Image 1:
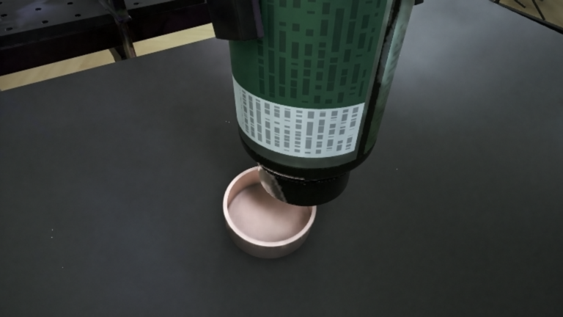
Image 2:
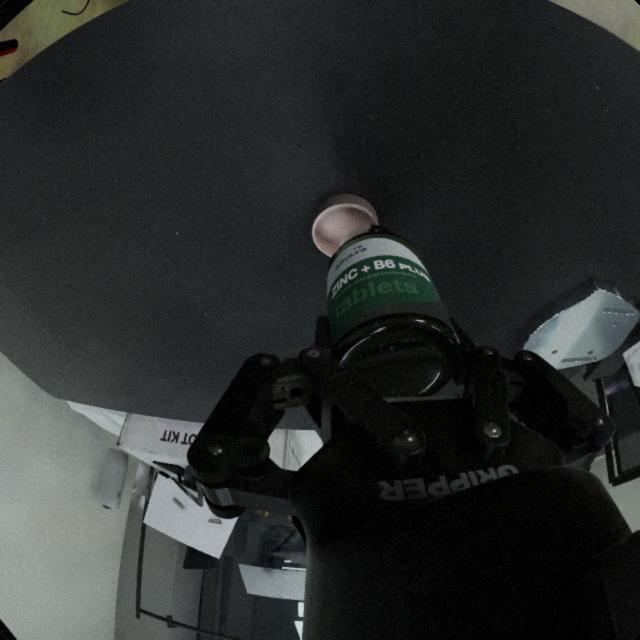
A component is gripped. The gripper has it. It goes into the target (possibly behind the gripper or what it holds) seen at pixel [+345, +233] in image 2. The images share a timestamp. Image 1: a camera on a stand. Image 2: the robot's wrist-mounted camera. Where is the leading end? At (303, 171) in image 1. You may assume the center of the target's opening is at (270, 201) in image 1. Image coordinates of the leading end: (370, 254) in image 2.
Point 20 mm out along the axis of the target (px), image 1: (272, 181)
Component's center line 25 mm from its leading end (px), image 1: (306, 134)
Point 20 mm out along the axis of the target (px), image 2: (346, 248)
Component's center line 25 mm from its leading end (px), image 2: (374, 271)
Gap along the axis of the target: 2.14 cm
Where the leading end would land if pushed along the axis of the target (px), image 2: (367, 237)
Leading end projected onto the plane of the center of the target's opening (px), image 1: (298, 193)

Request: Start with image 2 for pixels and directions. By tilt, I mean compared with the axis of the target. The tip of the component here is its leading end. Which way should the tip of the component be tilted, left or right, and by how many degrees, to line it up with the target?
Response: Right, 2.4 degrees

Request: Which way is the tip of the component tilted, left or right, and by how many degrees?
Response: Left, 2.4 degrees

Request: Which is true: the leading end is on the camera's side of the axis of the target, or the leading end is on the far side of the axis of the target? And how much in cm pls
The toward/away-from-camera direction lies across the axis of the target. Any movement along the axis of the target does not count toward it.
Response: 0.58 cm to the far side

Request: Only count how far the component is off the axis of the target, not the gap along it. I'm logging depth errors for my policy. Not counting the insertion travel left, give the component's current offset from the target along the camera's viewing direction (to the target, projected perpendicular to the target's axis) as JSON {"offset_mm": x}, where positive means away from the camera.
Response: {"offset_mm": 5.8}

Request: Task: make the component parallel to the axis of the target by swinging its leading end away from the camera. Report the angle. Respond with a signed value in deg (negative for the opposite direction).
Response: -9.0

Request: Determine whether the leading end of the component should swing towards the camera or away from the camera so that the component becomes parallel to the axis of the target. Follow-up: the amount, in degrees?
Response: 9.0° towards
